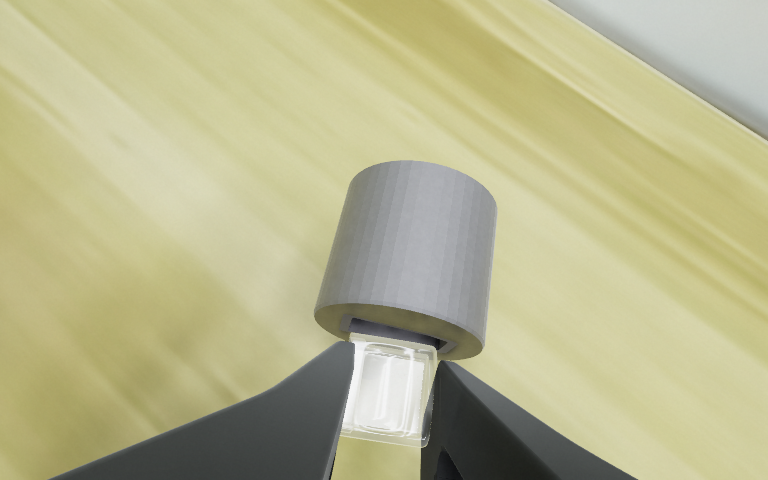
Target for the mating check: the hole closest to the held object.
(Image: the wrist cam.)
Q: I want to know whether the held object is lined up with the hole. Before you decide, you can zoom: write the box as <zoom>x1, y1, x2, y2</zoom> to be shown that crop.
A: <zoom>310, 300, 490, 480</zoom>
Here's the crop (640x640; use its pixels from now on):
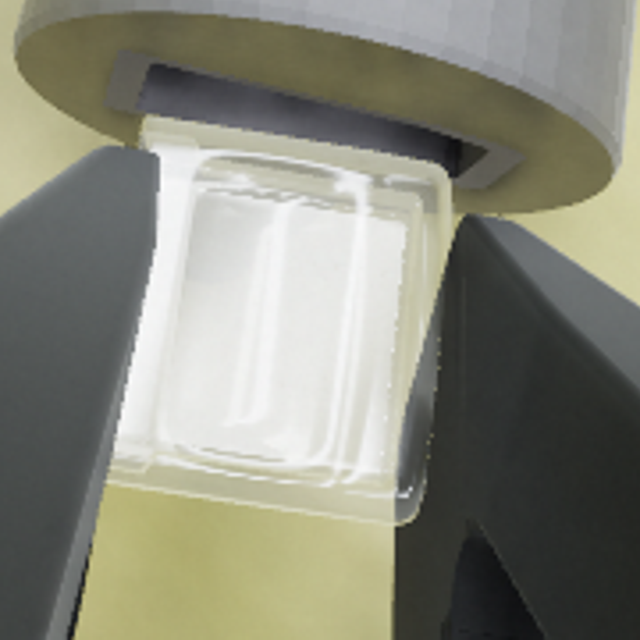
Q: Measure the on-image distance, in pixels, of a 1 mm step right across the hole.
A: 19.2
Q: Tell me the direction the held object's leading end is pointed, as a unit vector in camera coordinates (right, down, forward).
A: [0.14, -0.89, 0.43]
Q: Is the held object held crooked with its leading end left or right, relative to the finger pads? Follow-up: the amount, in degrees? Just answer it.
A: left, 1 degree
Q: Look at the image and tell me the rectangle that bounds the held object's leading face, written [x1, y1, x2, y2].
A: [144, 109, 451, 181]
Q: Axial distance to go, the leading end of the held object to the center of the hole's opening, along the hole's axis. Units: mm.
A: 1.7 mm
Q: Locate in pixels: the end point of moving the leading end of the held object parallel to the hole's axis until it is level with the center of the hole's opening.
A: (302, 117)
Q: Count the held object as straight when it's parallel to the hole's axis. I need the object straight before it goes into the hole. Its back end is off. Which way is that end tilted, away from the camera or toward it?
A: Away from the camera.
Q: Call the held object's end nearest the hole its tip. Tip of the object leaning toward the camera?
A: Yes
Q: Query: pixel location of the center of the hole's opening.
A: (308, 126)
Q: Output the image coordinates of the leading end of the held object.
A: (296, 148)
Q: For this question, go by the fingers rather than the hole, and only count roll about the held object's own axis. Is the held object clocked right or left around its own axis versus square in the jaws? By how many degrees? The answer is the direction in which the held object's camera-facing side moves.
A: left, 6 degrees
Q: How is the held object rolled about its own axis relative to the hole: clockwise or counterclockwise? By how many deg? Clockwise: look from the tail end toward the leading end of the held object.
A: counterclockwise, 7 degrees
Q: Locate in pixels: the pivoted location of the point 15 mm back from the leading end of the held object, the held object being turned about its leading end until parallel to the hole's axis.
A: (237, 460)
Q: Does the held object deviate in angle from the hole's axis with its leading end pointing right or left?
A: left
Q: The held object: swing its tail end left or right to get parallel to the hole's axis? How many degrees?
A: left, 3 degrees
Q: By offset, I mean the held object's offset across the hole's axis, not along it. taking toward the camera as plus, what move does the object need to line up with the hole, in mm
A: -1.5 mm
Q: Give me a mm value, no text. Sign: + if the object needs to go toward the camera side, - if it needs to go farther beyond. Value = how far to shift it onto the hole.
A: -1.5
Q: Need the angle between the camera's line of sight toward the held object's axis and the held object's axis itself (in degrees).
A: 77 degrees
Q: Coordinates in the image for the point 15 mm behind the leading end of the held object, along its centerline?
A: (254, 464)
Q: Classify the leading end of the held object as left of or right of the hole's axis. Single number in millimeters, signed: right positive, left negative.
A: -0.4
